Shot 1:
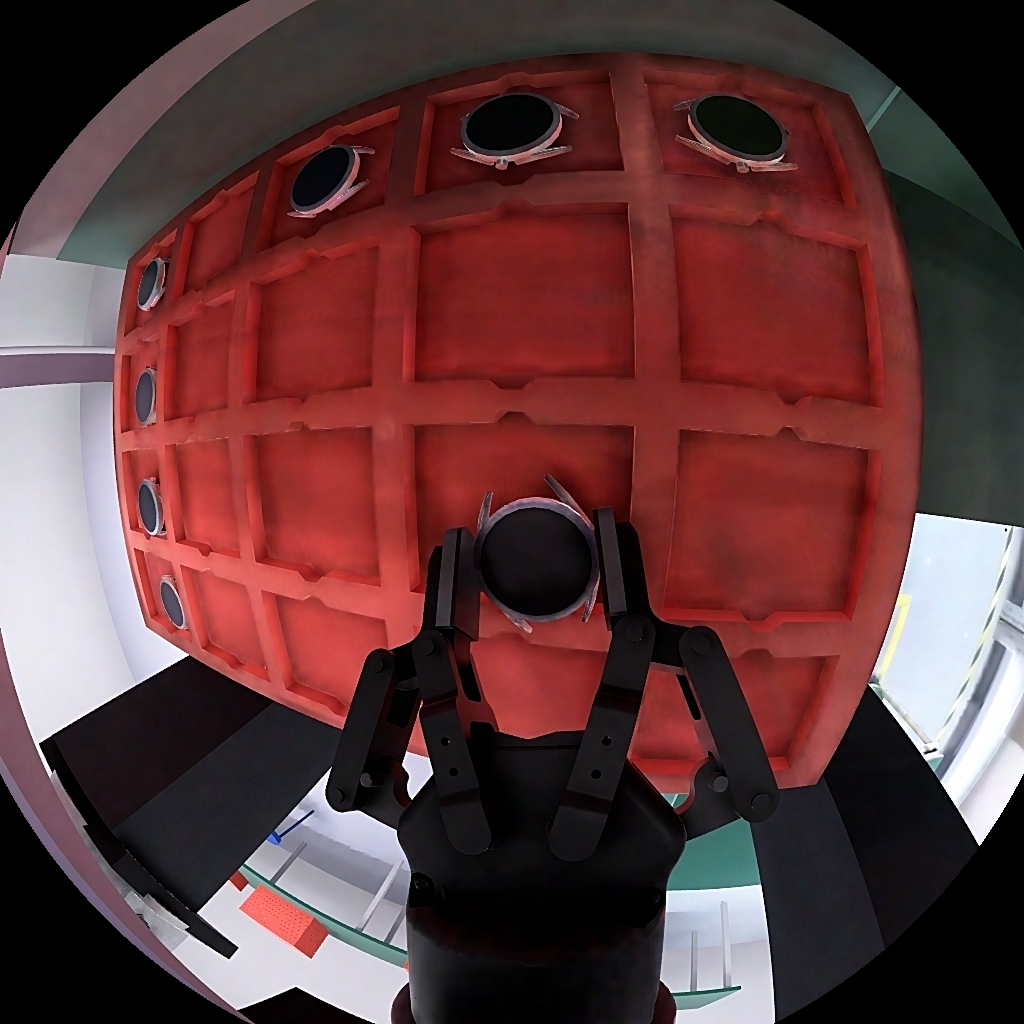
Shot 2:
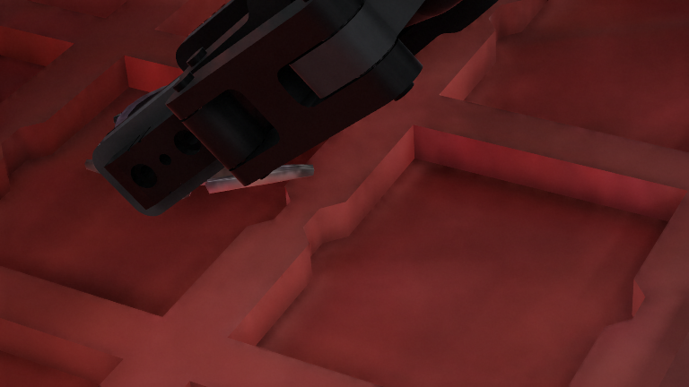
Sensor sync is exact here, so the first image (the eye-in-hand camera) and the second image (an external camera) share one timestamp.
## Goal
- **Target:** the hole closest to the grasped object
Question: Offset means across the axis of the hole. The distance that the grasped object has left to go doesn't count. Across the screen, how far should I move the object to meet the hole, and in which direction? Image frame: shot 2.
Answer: 18 mm to the left
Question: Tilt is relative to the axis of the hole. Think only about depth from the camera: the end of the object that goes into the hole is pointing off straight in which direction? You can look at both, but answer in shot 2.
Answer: Toward the camera
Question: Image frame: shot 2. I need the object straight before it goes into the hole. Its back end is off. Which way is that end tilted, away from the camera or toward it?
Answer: Away from the camera.
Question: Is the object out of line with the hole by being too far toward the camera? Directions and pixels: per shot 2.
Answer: No
